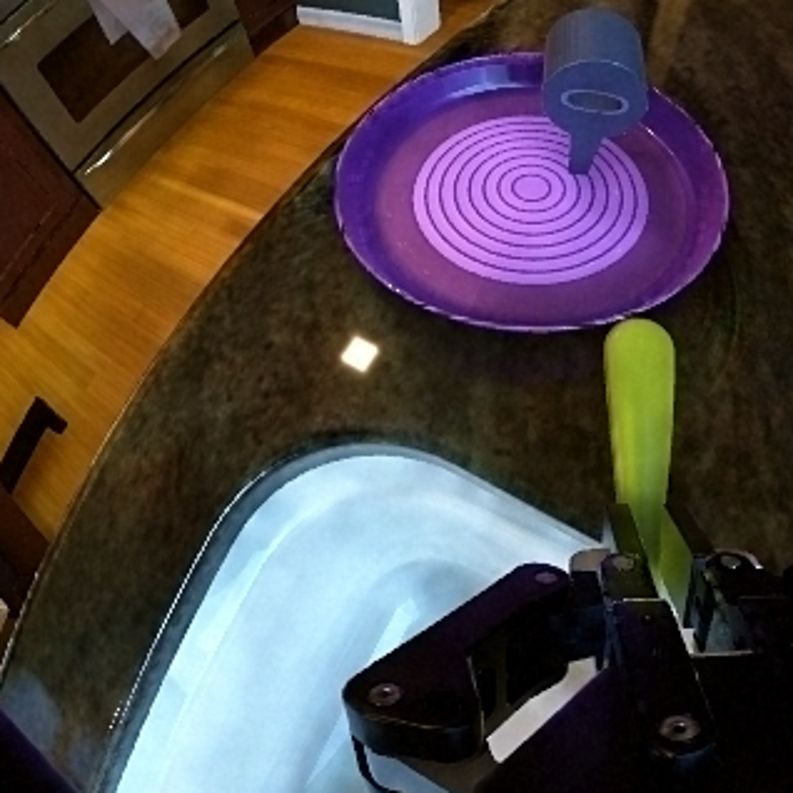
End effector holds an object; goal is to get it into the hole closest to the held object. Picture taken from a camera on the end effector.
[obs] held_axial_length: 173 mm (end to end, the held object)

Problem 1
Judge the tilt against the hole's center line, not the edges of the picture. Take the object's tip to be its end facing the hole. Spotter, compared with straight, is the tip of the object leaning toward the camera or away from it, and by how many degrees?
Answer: Toward the camera, 14°

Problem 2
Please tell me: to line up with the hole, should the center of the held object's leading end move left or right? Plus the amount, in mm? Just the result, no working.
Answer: left, 13.6 mm

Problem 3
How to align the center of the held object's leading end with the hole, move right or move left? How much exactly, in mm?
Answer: left, 13.6 mm

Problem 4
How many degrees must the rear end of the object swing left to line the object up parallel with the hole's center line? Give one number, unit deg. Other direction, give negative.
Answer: 1
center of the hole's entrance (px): [595, 101]
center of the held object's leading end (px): [638, 318]
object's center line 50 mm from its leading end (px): [640, 474]
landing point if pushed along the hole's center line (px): [626, 101]
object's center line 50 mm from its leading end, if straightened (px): [640, 468]
